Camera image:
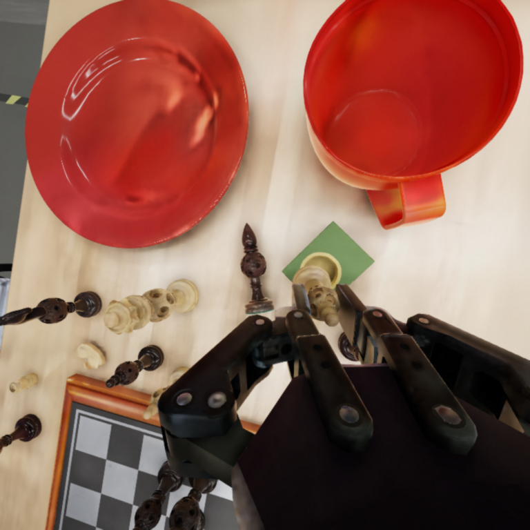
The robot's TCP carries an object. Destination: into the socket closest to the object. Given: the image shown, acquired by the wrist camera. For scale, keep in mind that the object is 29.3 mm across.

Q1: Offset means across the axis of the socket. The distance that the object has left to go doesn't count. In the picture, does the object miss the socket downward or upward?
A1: It misses downward in the picture.
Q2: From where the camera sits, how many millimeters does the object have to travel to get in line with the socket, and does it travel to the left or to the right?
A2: 9.0 mm, to the right
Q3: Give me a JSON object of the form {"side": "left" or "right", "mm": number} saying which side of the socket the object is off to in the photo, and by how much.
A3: {"side": "left", "mm": 9.0}
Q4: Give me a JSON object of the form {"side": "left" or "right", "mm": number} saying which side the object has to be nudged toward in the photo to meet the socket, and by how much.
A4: {"side": "right", "mm": 9.0}
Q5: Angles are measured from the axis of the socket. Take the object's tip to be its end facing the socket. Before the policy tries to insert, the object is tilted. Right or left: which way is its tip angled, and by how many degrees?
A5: Left, 8 degrees
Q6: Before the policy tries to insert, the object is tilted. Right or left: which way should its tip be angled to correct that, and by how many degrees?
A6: Right, 8 degrees
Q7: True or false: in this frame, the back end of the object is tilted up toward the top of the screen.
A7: False
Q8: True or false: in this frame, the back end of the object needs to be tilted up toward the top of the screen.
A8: True
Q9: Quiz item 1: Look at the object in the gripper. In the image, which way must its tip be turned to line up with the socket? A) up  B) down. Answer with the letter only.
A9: B
